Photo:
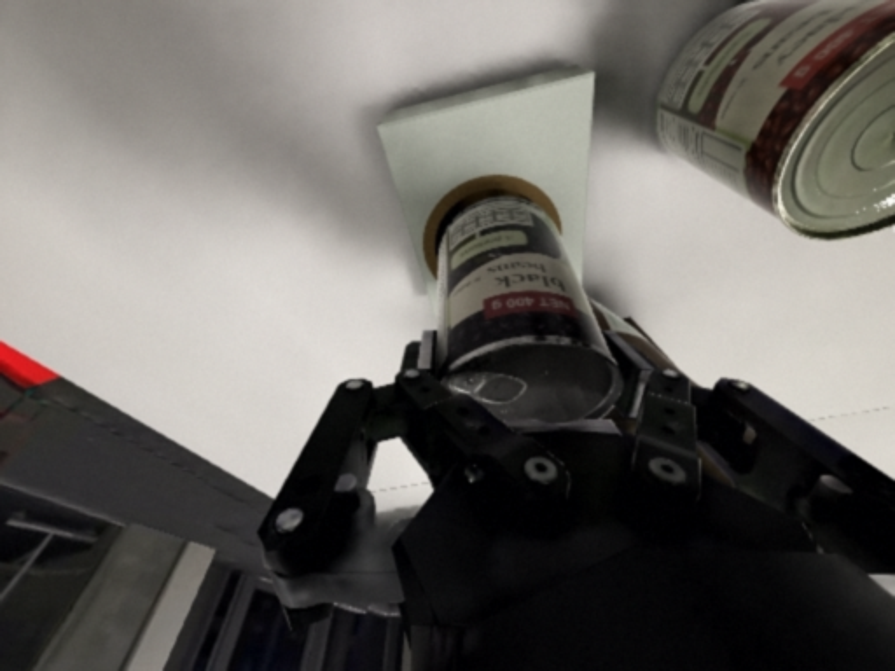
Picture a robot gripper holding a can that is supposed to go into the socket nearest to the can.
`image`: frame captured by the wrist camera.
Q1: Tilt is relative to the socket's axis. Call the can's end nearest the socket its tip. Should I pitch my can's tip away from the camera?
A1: Yes.

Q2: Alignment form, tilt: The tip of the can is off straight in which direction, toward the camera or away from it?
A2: The tip is off straight by 5° toward the camera.

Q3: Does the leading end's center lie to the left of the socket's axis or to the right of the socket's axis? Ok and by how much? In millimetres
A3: 3 mm right

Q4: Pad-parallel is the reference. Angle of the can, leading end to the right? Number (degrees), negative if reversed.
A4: 0

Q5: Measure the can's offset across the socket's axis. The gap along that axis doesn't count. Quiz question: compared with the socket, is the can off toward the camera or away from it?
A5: Toward it

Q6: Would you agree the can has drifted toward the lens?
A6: Yes

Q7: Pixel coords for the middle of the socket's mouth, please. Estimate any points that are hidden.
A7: [491, 246]

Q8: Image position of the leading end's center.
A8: [497, 253]

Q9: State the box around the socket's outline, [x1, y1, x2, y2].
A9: [434, 189, 549, 293]

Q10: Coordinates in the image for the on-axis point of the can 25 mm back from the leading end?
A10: [502, 278]

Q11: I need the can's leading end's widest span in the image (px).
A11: 120

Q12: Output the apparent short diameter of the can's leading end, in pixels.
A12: 98

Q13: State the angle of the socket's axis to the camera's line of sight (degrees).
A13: 29

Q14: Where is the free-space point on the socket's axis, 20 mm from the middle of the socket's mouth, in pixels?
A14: [493, 262]

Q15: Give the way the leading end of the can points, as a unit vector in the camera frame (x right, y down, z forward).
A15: [-0.01, -0.73, 0.68]

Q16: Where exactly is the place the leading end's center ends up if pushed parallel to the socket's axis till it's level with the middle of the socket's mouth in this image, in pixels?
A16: [495, 240]

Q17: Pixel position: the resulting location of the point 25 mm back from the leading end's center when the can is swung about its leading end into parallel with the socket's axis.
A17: [501, 275]
